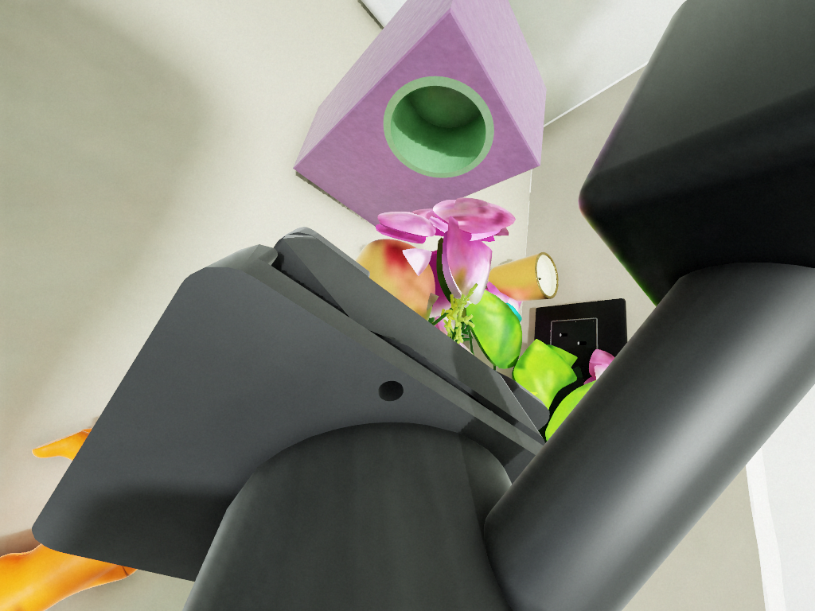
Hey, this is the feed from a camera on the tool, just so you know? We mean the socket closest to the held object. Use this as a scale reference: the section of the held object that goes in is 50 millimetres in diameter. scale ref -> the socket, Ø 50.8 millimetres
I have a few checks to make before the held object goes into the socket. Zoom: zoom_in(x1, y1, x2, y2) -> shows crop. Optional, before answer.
zoom_in(250, 50, 560, 360)
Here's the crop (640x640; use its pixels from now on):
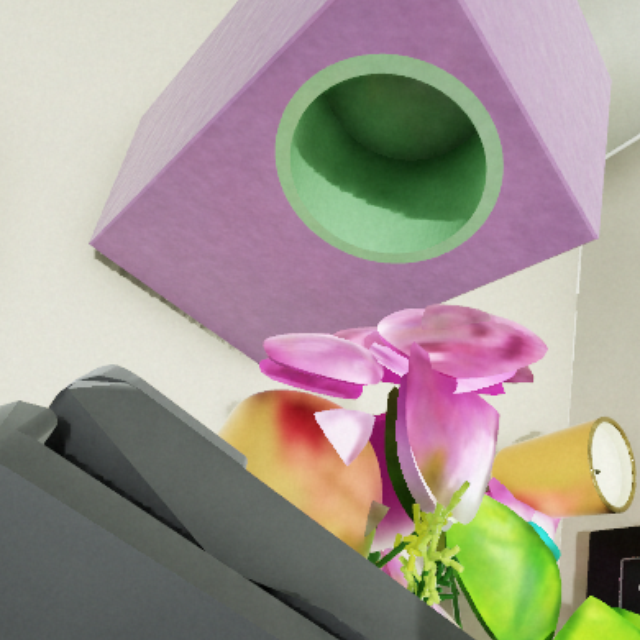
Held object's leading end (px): (310, 452)
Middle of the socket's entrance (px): (385, 177)
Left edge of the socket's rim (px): (290, 152)
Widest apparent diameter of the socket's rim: 199 px
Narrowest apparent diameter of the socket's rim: 177 px
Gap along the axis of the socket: 66.5 mm
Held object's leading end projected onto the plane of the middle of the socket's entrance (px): (355, 260)
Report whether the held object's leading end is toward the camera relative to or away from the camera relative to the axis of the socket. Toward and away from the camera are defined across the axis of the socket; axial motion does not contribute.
Away
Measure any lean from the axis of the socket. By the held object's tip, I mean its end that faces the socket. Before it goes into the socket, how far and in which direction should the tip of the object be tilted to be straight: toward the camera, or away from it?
14° toward the camera
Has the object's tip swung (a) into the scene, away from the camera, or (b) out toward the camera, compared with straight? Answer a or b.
a
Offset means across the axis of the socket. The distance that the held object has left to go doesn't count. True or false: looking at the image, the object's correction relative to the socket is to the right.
True
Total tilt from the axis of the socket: 17°
